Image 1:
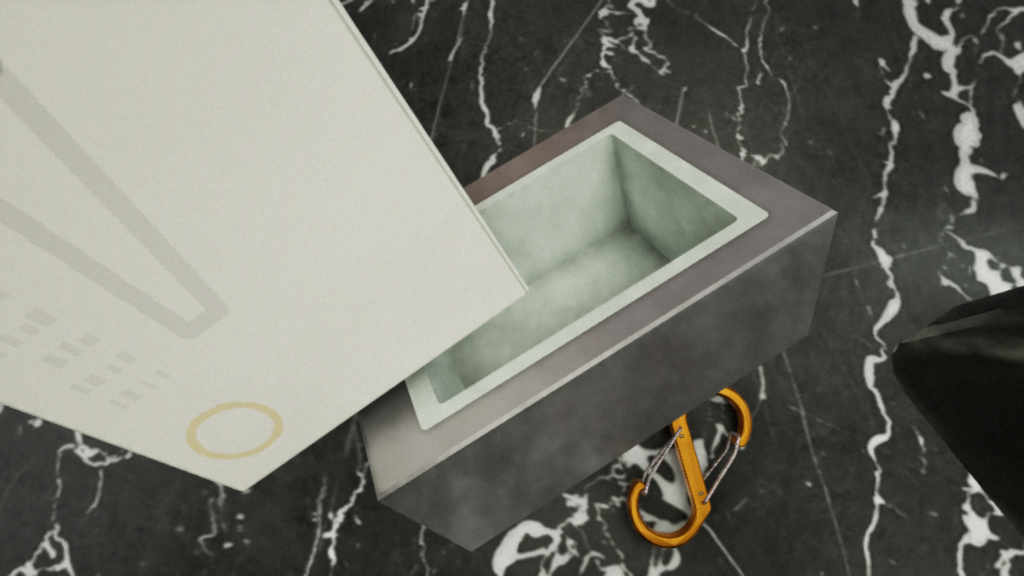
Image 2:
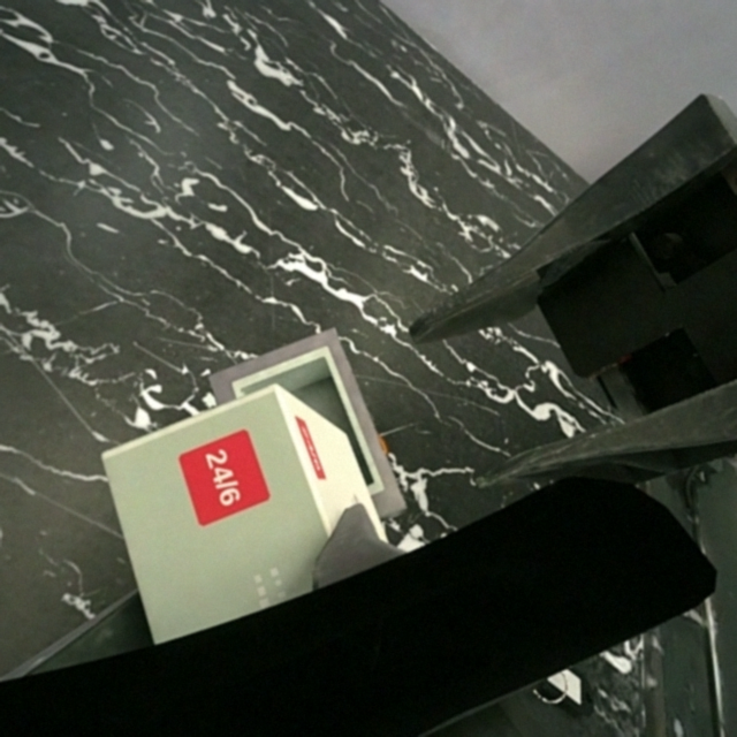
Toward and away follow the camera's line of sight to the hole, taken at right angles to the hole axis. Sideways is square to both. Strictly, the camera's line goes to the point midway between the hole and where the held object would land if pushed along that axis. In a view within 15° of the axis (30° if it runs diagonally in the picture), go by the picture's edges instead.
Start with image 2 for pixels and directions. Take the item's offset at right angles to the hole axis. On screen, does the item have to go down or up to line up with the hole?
Up
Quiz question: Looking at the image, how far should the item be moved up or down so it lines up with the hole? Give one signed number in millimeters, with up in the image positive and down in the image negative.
+31.3 mm
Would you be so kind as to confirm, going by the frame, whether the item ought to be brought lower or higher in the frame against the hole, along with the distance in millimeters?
Higher, 31.3 mm
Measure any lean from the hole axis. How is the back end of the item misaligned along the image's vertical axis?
Tilted down
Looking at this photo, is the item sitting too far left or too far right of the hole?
It's sitting too far right.
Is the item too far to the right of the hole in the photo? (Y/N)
Y
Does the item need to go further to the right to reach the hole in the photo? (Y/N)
N
